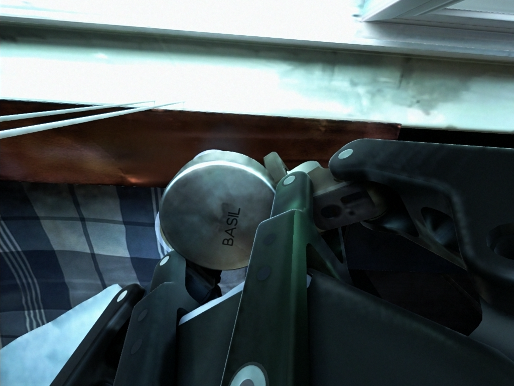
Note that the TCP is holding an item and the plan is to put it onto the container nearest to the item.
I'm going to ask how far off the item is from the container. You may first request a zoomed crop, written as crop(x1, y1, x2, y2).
crop(100, 50, 360, 310)
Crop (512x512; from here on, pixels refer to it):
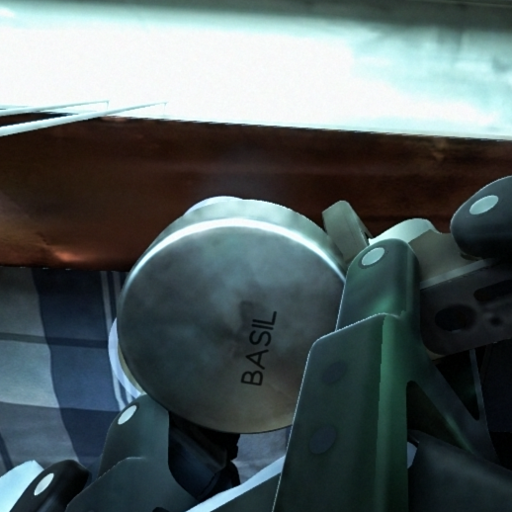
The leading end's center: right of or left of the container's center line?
Right
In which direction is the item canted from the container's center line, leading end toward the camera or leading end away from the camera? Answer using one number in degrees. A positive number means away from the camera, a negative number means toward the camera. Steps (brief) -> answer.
If it were straight, the item would be seen about 27° from end-on
It's seen about 27° from end-on
Its rear end leans 27 - 27 = 0°
Answer: 0
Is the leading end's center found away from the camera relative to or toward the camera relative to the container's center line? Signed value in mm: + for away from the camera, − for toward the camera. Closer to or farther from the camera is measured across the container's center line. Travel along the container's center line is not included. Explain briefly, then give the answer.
Leading end at (247, 305), container at (186, 355)
Gap along the axis ≈ 15.7 mm
Pushed straight on, it lands at (253, 275)
Its miss has a component of 95.0 px toward the camera
Scale that way ≈ 3.67 px/mm
Offset = 95.0 / 3.67 = 25.9 mm
Answer: -25.9
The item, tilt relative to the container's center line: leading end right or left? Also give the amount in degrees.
0 degrees
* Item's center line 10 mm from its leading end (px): (242, 329)
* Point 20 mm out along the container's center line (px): (168, 406)
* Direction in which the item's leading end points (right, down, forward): [-0.03, -0.40, 0.92]
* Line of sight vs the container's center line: 34 degrees
